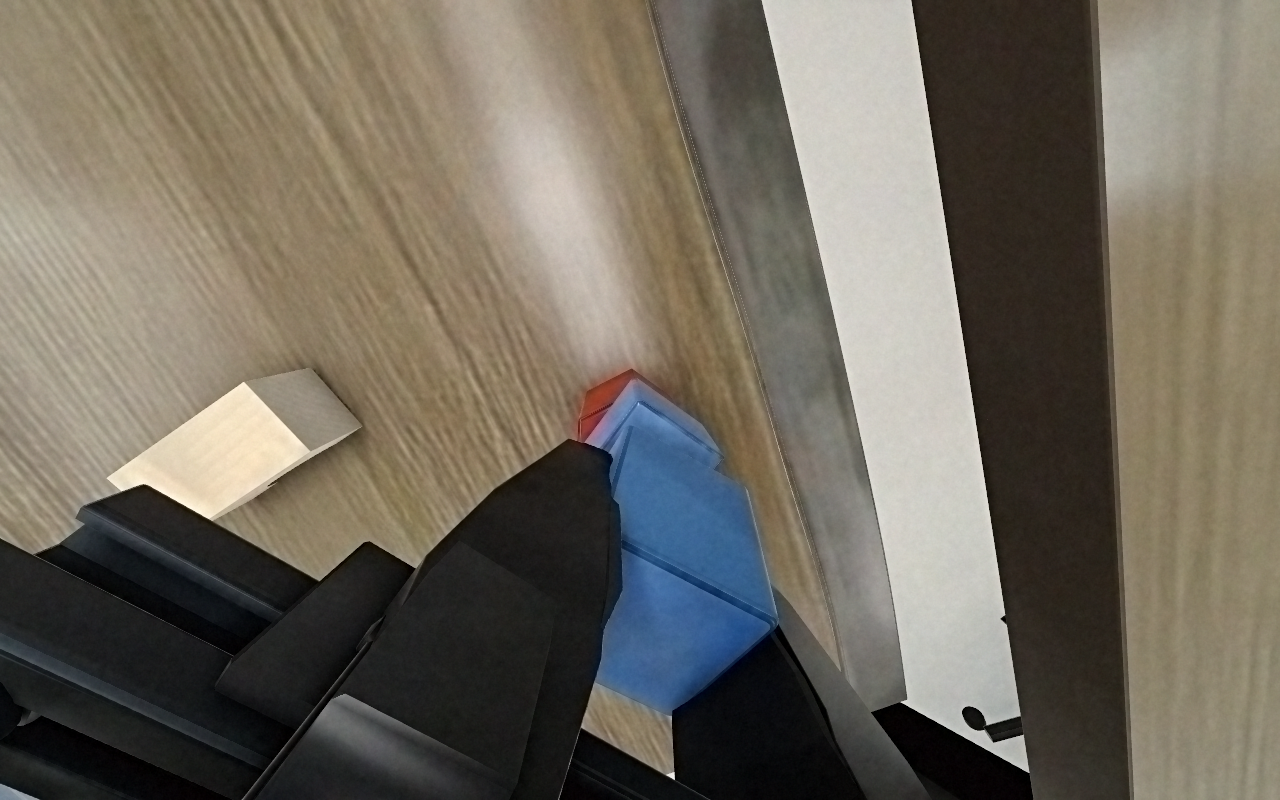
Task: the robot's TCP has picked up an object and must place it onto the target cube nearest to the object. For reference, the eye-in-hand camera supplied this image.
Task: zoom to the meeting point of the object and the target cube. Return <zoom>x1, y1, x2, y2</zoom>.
<zoom>450, 370, 840, 760</zoom>
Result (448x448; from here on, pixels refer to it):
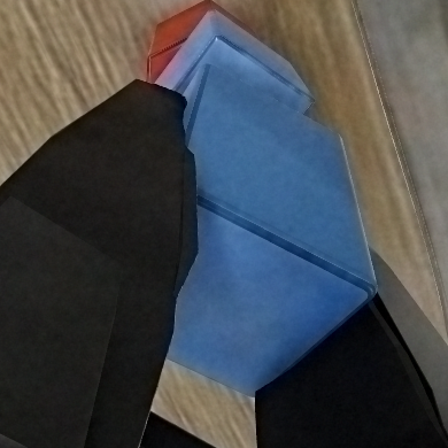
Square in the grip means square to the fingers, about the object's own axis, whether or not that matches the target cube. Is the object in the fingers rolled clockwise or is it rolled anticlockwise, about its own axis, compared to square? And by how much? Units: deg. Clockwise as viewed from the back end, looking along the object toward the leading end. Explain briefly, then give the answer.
Across its leading end, its midline runs from [166, 120] to [300, 191]
Square in the fingers, that would run from [172, 112] to [293, 197]
So it's rolled about 8° anticlockwise
Answer: 8° anticlockwise
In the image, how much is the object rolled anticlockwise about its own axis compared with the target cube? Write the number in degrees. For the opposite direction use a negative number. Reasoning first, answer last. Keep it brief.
Across its leading end, its midline runs from [166, 120] to [300, 191]
Matched to the target cube, that would run from [171, 113] to [294, 197]
So it's rolled about 7° anticlockwise
Answer: 7
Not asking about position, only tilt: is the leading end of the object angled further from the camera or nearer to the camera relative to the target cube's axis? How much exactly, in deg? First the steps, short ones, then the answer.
If it were straight, the object would be seen about 31° from end-on
It's seen about 39° from end-on
Its back end leans 39 - 31 = 8° further from the camera, so its leading end points nearer to the camera
Answer: 8° nearer
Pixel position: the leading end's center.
[234, 156]
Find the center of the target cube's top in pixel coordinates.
[227, 119]
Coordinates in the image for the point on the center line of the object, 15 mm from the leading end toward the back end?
[227, 218]
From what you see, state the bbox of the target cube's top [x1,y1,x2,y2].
[136, 30, 318, 199]
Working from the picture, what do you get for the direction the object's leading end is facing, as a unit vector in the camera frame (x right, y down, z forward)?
[0.11, -0.39, 0.91]
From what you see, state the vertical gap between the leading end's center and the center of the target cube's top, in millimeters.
15.5
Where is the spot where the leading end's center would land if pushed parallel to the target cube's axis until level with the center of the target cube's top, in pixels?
[227, 120]
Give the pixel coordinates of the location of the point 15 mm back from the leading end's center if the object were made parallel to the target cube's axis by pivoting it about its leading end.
[244, 206]
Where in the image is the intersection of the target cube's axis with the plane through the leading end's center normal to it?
[234, 154]
